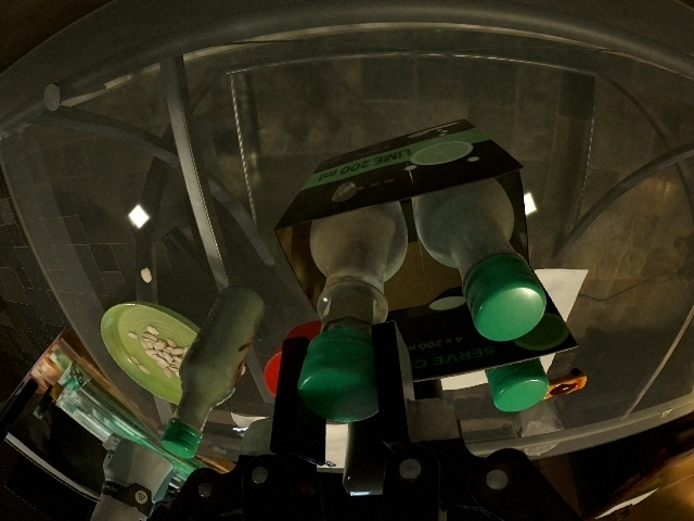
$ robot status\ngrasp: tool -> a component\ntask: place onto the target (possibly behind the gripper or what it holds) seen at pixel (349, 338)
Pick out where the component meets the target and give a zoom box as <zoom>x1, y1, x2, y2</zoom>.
<zoom>280, 290, 430, 440</zoom>
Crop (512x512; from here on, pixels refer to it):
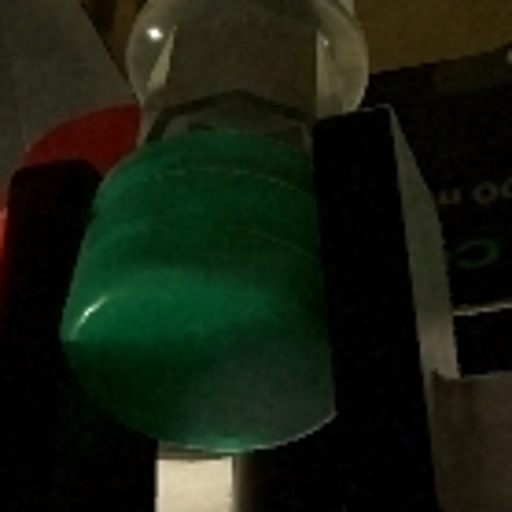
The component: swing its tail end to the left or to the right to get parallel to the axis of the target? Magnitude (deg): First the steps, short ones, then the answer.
Leading end at [227, 233]
10 mm back along its center line: [216, 314]
If it were straight, that would be at [218, 319]
The difference has a component of 3.1 px to the left
At about 11.62 px/mm, that's 3.1 / 11.62 = 0.3 mm
Its tail end leans asin(0.3 / 10) = 2° that way, so its leading end points to the right
=> 2° right
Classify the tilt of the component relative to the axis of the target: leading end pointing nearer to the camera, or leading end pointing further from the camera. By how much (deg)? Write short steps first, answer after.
If it were straight, the component would be seen about 49° from end-on
It's seen about 45° from end-on
Its tail end leans 49 - 45 = 4° nearer to the camera, so its leading end points further from the camera
=> 4° further
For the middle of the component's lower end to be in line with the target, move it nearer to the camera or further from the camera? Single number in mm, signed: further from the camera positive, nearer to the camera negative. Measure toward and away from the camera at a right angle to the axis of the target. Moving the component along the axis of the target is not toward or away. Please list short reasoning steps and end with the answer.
Leading end at [227, 233], target at [237, 167]
Gap along the axis ≈ 8.5 mm
Pushed straight on, it lands at [233, 168]
Its miss has a component of 1.6 px further from the camera
Scale that way ≈ 7.18 px/mm
Offset = 1.6 / 7.18 = 0.2 mm
=> -0.2
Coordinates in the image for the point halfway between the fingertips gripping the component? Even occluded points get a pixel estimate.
[228, 190]
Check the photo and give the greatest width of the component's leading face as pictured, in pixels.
275
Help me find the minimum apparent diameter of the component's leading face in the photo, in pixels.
194
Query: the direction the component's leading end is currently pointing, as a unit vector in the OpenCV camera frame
[0.09, -0.47, 0.88]
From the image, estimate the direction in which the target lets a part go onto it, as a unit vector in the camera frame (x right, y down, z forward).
[0.07, -0.53, 0.85]
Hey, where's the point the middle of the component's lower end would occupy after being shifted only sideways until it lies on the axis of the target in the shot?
[231, 232]
